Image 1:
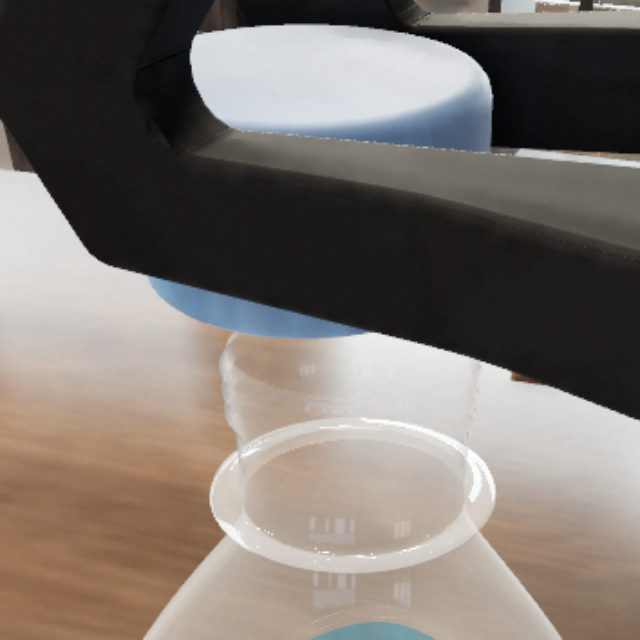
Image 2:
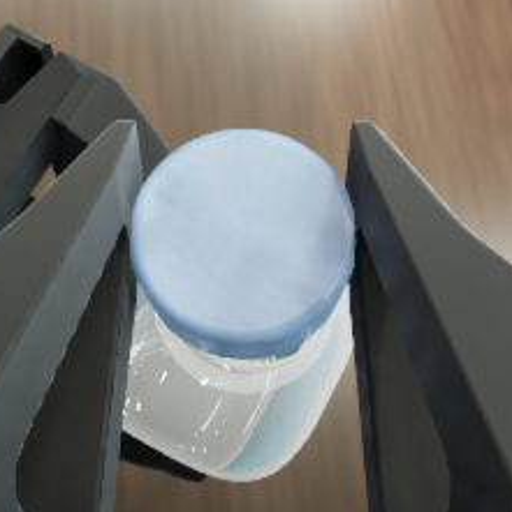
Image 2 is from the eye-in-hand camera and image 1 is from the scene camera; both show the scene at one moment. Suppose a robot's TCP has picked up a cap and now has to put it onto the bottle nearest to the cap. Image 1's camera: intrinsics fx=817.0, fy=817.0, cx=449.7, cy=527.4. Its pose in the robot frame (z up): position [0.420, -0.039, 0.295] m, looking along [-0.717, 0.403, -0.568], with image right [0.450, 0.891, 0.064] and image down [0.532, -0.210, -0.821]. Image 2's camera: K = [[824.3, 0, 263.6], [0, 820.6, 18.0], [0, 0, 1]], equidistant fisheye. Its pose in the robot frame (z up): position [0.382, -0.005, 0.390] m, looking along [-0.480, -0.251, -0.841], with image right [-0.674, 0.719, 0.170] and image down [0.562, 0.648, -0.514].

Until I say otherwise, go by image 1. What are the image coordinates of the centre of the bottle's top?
(354, 349)
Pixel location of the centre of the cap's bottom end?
(319, 255)
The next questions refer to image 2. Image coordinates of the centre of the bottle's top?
(260, 285)
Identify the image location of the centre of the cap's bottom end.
(244, 259)
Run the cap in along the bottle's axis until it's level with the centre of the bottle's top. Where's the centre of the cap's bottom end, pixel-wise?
(234, 275)
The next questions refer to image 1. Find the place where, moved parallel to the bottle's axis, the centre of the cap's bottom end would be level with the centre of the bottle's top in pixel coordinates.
(322, 361)
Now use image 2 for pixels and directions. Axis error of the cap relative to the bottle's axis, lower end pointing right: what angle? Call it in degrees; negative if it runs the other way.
9.2
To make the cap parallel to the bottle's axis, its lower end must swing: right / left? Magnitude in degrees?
9.2° left
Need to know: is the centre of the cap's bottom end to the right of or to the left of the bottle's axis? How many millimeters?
4.1 mm left
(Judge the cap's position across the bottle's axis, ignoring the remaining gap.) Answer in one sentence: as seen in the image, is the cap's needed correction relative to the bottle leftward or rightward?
Its needed correction is rightward.
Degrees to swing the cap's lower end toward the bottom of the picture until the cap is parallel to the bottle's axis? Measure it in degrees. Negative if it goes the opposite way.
0.8
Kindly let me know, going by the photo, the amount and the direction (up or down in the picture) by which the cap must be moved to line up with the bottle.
Down, 1.6 mm
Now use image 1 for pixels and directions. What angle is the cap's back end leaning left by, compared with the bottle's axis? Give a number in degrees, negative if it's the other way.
3.5
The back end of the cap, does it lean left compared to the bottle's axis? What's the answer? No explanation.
yes
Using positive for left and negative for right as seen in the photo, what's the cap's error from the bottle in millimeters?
+3.2 mm
